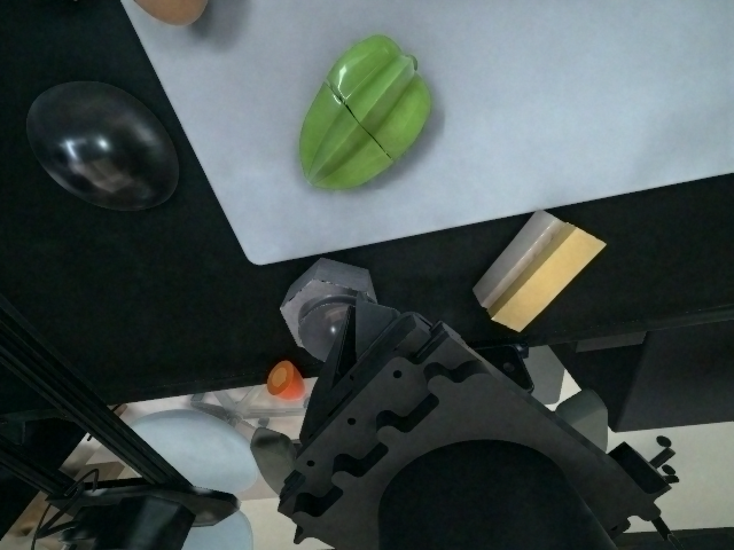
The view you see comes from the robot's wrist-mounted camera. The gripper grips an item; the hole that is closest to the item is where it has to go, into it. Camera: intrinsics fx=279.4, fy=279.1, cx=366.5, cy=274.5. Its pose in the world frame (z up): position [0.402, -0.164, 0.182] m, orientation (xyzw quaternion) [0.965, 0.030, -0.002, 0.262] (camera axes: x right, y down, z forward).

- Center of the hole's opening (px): [330, 321]
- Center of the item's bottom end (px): [344, 309]
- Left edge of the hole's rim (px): [297, 316]
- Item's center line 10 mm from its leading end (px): [343, 319]
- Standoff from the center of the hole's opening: 7.8 mm
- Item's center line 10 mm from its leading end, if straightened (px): [343, 318]
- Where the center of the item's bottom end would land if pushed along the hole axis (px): [345, 302]

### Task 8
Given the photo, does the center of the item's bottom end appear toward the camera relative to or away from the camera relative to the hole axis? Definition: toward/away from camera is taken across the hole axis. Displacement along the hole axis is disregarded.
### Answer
Toward

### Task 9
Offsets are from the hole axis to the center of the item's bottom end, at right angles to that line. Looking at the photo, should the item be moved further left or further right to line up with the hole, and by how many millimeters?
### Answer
Further left, 8.6 mm

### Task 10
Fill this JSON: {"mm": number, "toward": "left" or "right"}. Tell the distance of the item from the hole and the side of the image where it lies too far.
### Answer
{"mm": 8.6, "toward": "right"}

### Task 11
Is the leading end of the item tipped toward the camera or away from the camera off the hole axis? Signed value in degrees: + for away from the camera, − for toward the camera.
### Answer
-1.6

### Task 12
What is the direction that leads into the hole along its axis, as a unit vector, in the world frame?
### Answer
[0.00, 0.00, -1.00]

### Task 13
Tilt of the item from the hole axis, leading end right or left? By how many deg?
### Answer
Right, 0.1 degrees

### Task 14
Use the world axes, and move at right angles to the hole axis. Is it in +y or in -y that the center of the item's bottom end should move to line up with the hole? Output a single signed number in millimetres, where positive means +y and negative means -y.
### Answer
-18.0

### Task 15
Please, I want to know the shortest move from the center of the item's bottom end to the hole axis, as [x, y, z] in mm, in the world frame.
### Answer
[-11.1, -18.0, 0.0]
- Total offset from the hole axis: 21.2 mm
